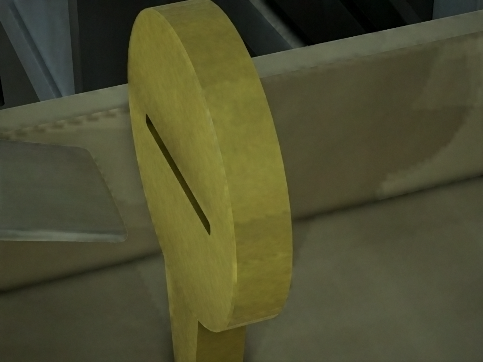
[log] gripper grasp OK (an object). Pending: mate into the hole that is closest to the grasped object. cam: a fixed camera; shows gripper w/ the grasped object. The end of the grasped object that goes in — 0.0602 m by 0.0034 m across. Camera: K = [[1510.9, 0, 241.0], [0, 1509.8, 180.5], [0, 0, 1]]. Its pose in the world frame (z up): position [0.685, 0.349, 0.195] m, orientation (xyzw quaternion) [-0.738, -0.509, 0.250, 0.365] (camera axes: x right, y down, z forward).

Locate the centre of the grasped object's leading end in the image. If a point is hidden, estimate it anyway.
(110, 192)

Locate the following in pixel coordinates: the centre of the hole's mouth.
(176, 171)

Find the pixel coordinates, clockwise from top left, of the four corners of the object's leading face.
(92, 149), (131, 230), (129, 240), (90, 158)

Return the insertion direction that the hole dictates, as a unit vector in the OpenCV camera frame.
[0.93, -0.21, 0.28]

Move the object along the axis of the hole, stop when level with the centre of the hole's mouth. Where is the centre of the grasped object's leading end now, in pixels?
(188, 174)

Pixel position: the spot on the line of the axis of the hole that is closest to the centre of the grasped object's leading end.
(100, 189)

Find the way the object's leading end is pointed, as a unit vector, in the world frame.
[0.11, 0.96, -0.24]

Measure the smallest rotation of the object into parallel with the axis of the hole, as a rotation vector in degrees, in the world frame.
[14, 0, 6]

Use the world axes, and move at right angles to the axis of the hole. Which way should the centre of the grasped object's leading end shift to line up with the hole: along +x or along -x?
-x

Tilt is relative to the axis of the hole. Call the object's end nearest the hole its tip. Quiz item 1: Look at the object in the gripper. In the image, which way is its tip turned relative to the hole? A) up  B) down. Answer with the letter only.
B

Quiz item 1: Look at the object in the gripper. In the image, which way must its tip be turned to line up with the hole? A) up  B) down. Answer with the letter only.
A

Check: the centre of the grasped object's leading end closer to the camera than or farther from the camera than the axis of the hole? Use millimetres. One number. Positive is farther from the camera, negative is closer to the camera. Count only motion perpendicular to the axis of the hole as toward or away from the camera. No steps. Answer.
-14

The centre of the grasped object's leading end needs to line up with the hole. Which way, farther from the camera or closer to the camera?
Farther

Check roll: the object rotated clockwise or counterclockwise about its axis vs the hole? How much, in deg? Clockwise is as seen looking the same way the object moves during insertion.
Counterclockwise, 9.6°

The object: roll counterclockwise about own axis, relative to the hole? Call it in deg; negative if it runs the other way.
9.6

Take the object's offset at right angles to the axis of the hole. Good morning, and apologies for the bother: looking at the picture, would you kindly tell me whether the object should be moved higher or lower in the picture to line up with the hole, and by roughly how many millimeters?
Higher, by 2 mm

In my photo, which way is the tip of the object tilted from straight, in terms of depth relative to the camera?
Away from the camera

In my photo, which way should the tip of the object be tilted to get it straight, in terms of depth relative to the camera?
Toward the camera
